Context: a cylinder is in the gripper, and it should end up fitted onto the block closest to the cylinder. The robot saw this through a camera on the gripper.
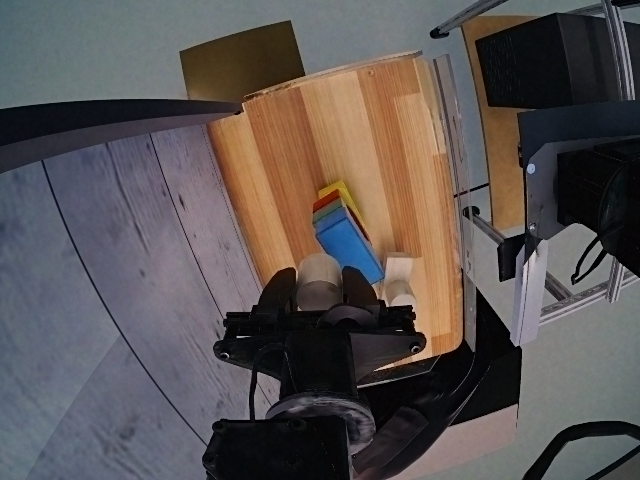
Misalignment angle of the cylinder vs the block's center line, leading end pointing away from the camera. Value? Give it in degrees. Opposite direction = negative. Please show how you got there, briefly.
If it were straight, the cylinder would be seen about 28° from end-on
It's seen about 34° from end-on
Its back end leans 34 - 28 = 6° away from the camera, so its leading end points towards the camera
Answer: -6
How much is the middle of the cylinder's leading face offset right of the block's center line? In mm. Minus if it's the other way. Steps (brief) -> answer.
Leading end at x=319, y=270, block at x=351, y=258
Gap along the axis ≈ 28.4 mm
Pushed straight on, it lands at x=319, y=252
Its miss has a component of 31.3 px left
Scale that way ≈ 1.33 px/mm
Offset = 31.3 / 1.33 = 23.5 mm
Answer: -23.5
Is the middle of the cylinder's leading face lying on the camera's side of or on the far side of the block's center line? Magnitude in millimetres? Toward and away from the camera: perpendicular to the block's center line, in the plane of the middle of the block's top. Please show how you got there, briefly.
Leading end at x=319, y=270, block at x=351, y=258
Gap along the axis ≈ 28.4 mm
Pushed straight on, it lands at x=319, y=252
Its miss has a component of 8.4 px towards the camera
Scale that way ≈ 1.19 px/mm
Offset = 8.4 / 1.19 = 7.1 mm
Answer: Camera's side, 7.1 mm
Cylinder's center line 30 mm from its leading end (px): x=319, y=299
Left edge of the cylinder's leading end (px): x=298, y=272
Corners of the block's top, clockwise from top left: x=314, y=236, x=347, y=216, x=385, y=278, x=354, y=294
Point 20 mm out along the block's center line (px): x=353, y=270
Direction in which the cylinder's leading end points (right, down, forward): [0.00, -0.48, 0.88]
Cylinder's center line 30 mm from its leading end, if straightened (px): x=319, y=294
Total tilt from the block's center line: 6 degrees
